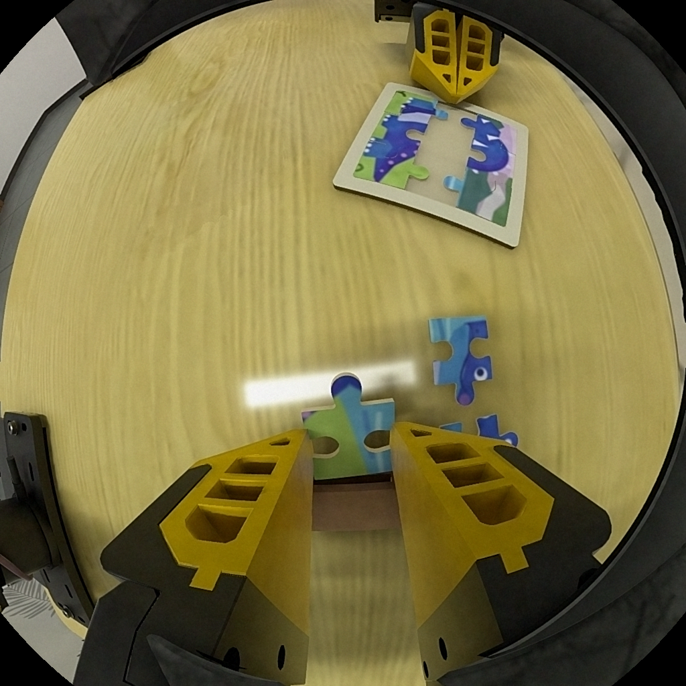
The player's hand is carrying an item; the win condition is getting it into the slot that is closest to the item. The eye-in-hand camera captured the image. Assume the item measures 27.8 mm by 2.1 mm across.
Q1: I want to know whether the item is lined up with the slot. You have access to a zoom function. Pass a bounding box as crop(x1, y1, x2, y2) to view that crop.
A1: crop(280, 340, 480, 540)
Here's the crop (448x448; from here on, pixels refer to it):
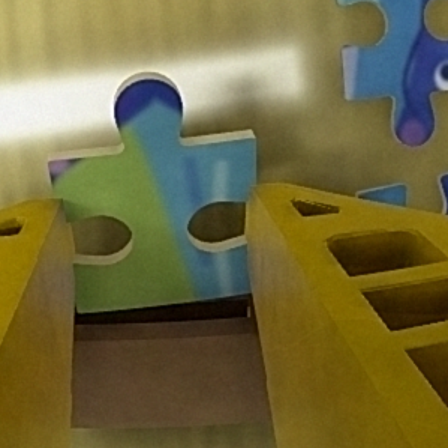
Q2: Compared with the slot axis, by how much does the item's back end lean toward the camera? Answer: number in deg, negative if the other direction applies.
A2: -5.4
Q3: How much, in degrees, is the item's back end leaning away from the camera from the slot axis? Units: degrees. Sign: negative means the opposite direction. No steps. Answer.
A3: 5.4
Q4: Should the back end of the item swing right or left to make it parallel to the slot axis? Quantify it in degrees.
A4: left, 0.7 degrees
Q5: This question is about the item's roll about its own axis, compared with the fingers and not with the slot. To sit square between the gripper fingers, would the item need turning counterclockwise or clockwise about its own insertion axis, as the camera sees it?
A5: Clockwise
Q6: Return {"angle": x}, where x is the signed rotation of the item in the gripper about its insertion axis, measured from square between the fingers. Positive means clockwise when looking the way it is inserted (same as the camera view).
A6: {"angle": -2.9}
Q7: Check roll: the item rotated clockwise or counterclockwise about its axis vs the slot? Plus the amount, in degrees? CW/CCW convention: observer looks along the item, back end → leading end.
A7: counterclockwise, 6.0 degrees
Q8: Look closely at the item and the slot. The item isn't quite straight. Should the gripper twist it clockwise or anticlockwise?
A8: clockwise
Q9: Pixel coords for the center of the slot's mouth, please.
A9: [156, 313]
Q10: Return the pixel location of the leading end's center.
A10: [166, 300]
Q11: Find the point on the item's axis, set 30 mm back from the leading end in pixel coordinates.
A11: [151, 141]
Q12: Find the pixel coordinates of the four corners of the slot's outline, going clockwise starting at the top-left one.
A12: [67, 307], [248, 299], [250, 316], [64, 324]
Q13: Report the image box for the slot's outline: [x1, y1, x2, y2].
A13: [64, 299, 250, 324]
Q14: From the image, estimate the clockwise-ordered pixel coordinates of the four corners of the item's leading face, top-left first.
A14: [77, 304], [252, 283], [255, 292], [77, 313]
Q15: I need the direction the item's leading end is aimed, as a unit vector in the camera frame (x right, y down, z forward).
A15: [0.09, 0.93, 0.35]
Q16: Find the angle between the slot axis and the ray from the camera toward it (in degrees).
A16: 37.8 degrees
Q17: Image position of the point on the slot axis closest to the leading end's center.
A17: [155, 301]
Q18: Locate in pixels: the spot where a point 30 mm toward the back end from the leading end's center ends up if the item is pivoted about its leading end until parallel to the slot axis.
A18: [150, 153]
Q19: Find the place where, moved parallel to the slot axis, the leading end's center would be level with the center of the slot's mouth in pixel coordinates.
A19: [167, 312]
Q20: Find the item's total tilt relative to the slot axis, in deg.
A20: 5.5 degrees
